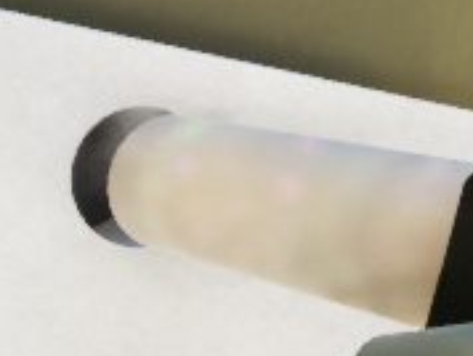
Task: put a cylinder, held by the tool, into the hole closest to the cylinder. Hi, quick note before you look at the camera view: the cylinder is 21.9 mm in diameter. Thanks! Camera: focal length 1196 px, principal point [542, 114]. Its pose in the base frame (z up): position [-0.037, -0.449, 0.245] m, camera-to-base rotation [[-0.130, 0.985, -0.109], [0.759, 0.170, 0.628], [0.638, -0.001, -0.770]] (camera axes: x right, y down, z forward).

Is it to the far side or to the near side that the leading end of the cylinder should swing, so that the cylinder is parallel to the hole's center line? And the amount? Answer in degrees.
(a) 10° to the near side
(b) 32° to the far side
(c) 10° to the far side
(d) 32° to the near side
c
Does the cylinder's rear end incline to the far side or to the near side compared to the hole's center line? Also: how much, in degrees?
far side, 10°
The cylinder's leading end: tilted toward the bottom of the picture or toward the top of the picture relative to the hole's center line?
up
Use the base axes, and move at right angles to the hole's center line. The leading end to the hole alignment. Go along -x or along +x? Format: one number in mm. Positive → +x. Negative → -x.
-0.2
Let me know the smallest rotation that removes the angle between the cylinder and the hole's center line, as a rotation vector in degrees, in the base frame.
[10, -4, 0]
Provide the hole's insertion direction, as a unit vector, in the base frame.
[0.00, 0.00, -1.00]
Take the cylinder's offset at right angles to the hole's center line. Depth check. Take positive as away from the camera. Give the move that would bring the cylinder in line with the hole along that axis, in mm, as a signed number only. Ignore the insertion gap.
-3.3
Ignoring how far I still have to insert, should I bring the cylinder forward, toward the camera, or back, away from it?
I should bring it forward.
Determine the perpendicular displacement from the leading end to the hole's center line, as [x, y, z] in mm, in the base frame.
[-0.2, -3.3, 0.0]
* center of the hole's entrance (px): [143, 176]
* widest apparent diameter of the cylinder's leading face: 136 px
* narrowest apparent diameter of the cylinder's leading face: 117 px
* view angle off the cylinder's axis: 33°
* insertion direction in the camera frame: [-0.64, 0.00, 0.77]
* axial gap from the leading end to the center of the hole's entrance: 3.0 mm
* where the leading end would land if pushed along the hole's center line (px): [162, 180]
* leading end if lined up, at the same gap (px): [150, 177]
